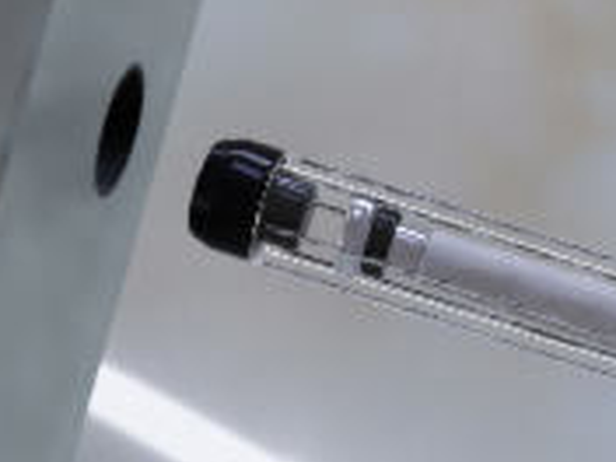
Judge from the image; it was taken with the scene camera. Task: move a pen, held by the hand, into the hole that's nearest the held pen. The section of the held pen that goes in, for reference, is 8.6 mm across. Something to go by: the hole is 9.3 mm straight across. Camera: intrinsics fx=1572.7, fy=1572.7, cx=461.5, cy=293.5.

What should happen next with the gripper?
Swing the pen's rear end 2 deg up in the image, pivoting on its leading end. Shift the pen 2.3 mm up in the image and 1.1 mm away from the camera. Then slide it straight in.
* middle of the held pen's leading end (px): (204, 186)
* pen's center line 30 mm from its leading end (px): (594, 311)
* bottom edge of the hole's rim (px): (103, 191)
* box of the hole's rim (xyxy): [97, 69, 142, 191]
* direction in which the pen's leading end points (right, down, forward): [-0.95, -0.31, 0.04]
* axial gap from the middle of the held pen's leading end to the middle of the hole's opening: 7.3 mm
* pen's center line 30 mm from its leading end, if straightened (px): (598, 297)
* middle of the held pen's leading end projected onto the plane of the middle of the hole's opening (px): (108, 159)
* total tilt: 2 deg
